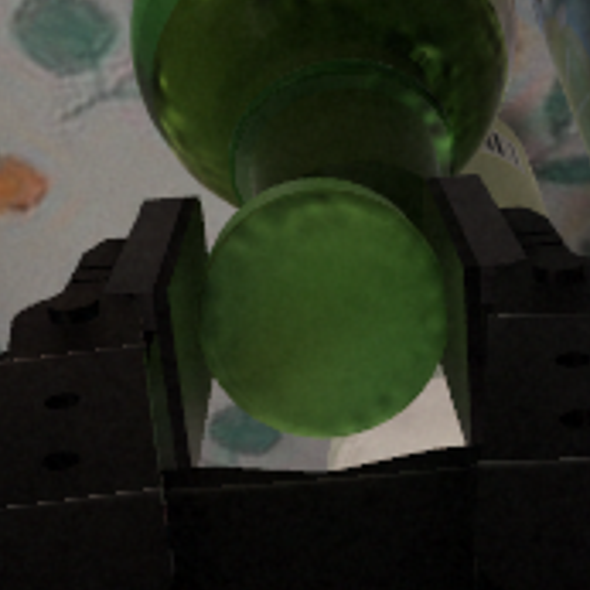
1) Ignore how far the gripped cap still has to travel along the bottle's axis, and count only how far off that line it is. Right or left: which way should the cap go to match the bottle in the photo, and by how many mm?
Right, 5.4 mm
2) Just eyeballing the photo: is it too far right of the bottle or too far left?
It's too far left.
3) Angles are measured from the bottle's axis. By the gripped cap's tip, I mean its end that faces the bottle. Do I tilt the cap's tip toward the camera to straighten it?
Yes.
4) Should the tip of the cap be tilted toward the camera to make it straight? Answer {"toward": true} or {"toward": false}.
{"toward": true}
